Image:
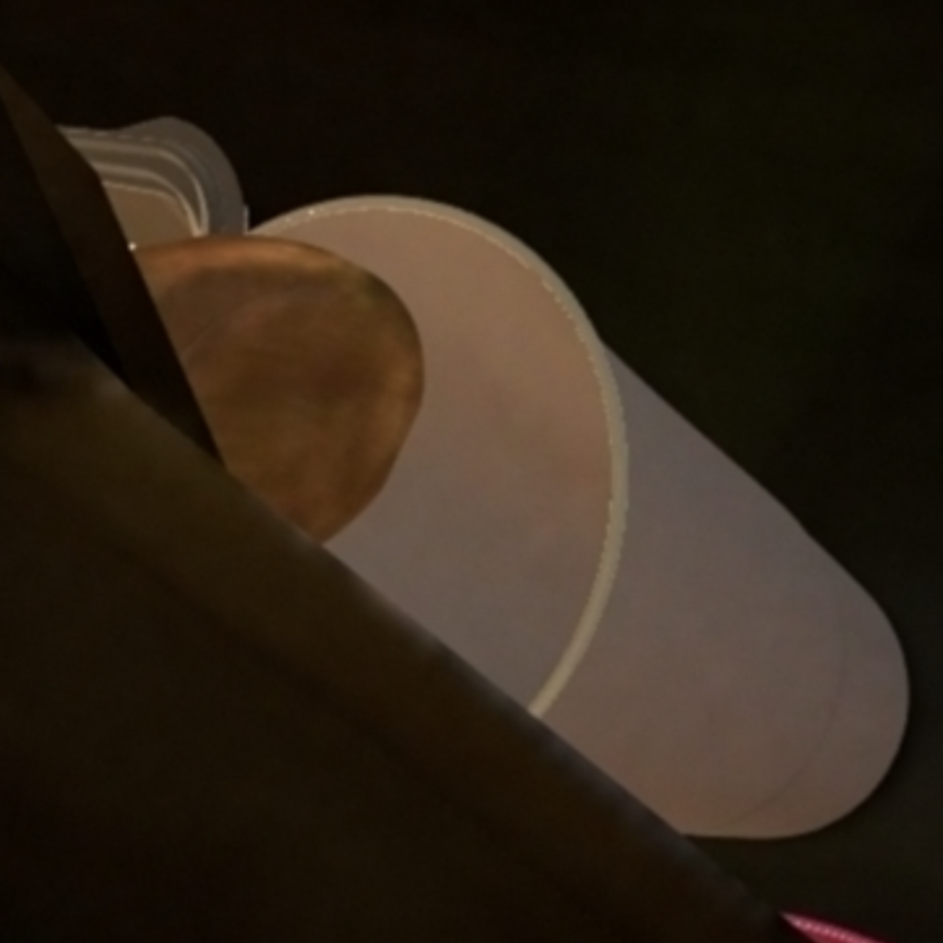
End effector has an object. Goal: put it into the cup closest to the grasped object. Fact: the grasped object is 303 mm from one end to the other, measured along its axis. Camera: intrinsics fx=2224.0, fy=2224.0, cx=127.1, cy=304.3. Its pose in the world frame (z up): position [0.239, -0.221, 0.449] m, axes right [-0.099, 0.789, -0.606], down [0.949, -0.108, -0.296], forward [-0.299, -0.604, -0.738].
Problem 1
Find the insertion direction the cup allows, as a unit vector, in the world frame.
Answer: [0.00, 0.00, -1.00]

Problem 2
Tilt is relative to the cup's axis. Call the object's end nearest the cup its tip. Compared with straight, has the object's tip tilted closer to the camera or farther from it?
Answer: Farther from the camera.

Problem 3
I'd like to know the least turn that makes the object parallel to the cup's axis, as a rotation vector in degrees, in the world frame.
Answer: [5, -11, 0]

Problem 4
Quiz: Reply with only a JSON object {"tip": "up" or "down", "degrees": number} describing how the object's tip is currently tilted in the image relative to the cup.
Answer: {"tip": "up", "degrees": 8}

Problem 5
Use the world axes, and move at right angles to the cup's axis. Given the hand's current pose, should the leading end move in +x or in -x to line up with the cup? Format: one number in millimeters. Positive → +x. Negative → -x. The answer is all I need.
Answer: 6.1

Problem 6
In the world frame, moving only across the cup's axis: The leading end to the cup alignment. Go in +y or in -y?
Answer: -y

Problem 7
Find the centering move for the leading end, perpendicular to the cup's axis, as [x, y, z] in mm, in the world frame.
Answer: [6.1, -16.2, 0.0]

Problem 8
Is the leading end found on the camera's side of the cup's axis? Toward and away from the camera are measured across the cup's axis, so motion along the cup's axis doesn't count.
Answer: Yes

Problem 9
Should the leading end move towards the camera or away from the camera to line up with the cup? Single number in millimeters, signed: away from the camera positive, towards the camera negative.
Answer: 12.3
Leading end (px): (389, 438)
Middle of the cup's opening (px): (321, 498)
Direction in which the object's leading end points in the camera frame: [0.55, 0.11, 0.83]

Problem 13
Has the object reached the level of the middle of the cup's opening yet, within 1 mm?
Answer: No
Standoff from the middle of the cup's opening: 8.0 mm
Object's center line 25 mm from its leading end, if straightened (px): (294, 392)
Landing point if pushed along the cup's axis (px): (417, 452)
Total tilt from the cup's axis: 12 deg
